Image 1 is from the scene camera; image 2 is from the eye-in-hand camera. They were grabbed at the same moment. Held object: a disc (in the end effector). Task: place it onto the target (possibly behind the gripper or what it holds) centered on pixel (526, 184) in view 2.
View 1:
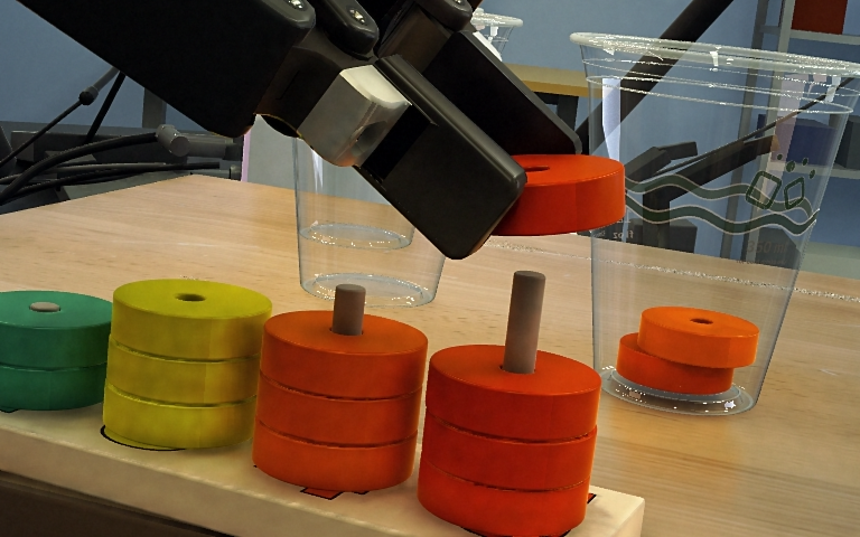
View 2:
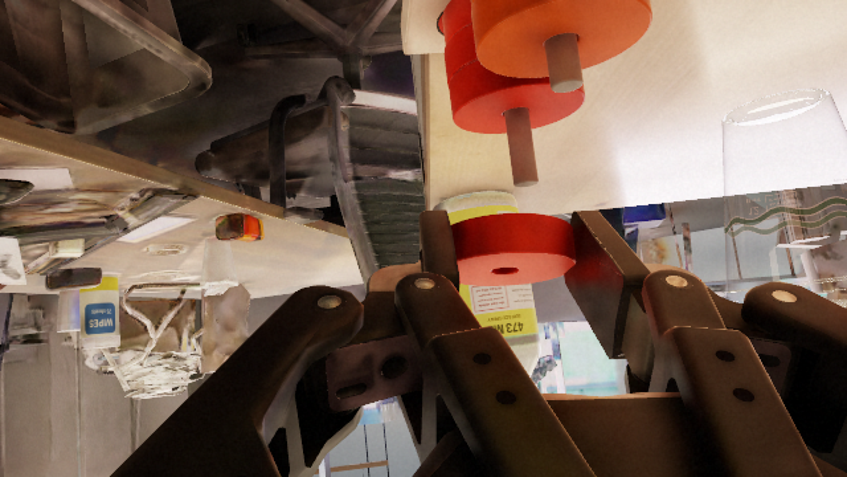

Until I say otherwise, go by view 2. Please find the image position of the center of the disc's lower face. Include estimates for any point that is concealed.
[504, 234]
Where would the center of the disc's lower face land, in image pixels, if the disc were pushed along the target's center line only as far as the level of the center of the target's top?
[498, 188]
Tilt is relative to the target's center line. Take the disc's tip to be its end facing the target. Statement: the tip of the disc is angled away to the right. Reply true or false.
true
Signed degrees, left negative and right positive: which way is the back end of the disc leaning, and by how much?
-3°
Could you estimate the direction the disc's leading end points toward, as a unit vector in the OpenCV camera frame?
[-0.03, -0.95, 0.30]
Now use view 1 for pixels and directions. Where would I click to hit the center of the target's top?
[530, 273]
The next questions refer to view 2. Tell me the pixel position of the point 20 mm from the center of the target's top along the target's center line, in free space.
[536, 256]
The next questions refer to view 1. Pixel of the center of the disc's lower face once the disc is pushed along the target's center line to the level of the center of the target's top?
[526, 280]
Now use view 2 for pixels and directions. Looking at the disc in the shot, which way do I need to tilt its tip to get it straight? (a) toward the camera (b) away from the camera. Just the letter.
a
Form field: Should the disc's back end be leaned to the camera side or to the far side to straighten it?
The back end should be leaned 9° to the far side.
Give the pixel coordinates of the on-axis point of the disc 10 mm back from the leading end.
[506, 270]
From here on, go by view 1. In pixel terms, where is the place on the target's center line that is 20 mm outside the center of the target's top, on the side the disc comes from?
[541, 179]
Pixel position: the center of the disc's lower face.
[533, 217]
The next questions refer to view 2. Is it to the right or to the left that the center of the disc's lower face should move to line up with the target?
right
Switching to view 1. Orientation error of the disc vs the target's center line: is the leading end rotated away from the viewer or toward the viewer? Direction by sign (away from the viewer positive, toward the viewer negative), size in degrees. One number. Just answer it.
2
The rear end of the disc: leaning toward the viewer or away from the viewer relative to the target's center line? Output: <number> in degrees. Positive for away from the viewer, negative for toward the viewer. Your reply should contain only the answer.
-2
